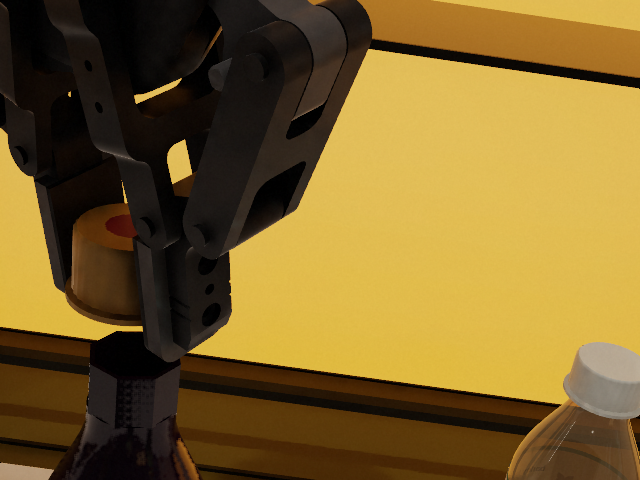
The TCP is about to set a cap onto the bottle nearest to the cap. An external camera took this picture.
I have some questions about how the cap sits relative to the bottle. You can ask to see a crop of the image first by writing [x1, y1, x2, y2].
[0, 180, 270, 450]
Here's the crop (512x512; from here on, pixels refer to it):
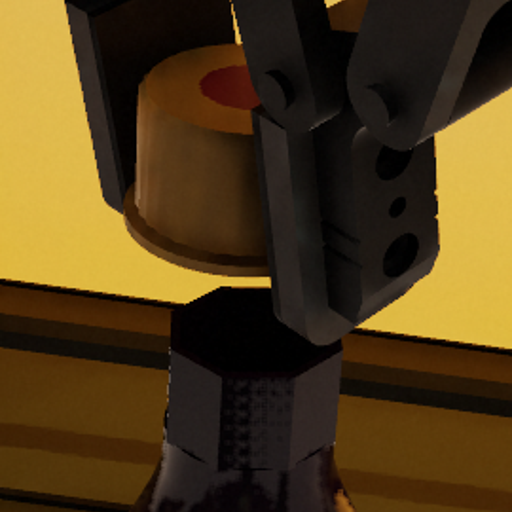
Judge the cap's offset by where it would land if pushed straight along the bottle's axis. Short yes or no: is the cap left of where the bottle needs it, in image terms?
Yes
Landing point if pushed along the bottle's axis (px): (238, 338)
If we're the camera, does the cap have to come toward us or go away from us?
away from us
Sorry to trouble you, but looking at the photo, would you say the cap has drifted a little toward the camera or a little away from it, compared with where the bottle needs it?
toward
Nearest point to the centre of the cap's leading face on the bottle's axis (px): (264, 208)
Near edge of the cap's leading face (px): (241, 277)
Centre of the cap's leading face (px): (245, 215)
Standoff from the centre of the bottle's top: 20.4 mm
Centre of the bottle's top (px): (256, 329)
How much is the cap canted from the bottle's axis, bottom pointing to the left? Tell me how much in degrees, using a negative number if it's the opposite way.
0
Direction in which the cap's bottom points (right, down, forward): [-0.13, 0.89, 0.43]
